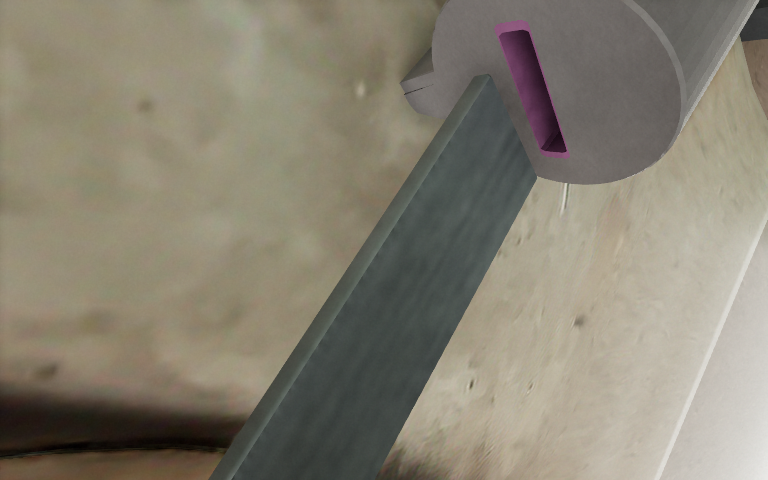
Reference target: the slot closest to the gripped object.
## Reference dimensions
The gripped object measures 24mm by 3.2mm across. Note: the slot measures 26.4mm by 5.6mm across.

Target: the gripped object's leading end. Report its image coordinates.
(509, 130)
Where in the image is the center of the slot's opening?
(535, 98)
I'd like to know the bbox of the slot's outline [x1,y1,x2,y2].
[497, 28, 567, 153]
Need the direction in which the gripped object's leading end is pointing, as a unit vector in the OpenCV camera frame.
[0.52, -0.81, 0.28]
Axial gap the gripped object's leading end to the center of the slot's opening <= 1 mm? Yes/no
No
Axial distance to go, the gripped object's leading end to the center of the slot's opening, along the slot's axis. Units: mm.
9.5 mm
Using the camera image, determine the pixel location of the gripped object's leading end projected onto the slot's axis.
(507, 135)
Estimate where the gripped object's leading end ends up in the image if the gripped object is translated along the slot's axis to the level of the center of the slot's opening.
(537, 92)
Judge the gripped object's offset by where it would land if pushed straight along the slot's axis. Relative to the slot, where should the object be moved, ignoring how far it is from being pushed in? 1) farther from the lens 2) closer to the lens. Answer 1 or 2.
1
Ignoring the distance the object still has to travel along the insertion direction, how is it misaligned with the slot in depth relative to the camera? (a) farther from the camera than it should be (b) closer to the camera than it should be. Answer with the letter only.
b
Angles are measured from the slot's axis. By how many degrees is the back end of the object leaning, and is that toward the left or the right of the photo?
5°, toward the right.
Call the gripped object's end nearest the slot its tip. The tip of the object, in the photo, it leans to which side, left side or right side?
left
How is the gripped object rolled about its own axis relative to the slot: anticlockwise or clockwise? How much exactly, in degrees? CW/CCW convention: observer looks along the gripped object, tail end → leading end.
1° anticlockwise
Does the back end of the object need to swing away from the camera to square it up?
Yes
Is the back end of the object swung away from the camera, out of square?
No
